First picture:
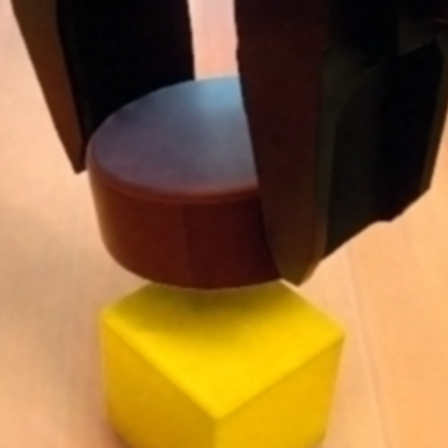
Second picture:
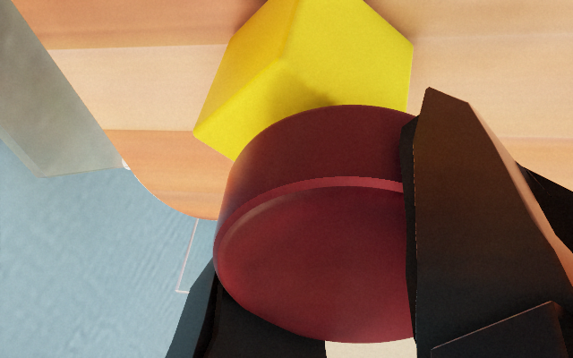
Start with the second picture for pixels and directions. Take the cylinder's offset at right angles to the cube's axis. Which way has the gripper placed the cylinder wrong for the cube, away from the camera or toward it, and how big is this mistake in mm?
Toward the camera, 2.2 mm.
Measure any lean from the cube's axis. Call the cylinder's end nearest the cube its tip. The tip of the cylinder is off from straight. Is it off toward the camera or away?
away
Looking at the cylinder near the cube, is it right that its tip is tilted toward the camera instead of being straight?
No
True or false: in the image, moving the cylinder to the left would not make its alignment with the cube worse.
True
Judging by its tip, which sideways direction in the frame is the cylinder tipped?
Left
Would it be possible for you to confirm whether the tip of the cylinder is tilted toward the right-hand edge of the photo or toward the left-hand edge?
It is tilted toward the left-hand edge.
